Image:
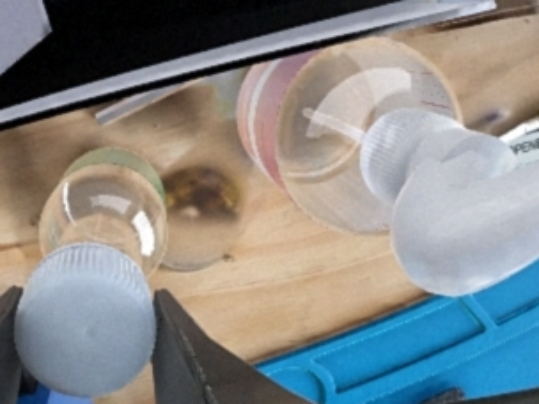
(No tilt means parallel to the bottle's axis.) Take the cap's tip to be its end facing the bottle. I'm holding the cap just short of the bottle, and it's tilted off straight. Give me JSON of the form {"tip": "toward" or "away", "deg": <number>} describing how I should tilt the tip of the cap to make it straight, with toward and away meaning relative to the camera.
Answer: {"tip": "toward", "deg": 5.4}
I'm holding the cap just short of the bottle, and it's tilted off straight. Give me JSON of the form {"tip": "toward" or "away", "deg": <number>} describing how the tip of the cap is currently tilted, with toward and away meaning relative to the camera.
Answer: {"tip": "away", "deg": 5.4}
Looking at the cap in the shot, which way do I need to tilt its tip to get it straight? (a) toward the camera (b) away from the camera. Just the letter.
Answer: a
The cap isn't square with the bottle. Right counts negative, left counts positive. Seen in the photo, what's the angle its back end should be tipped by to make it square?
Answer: 2.3°
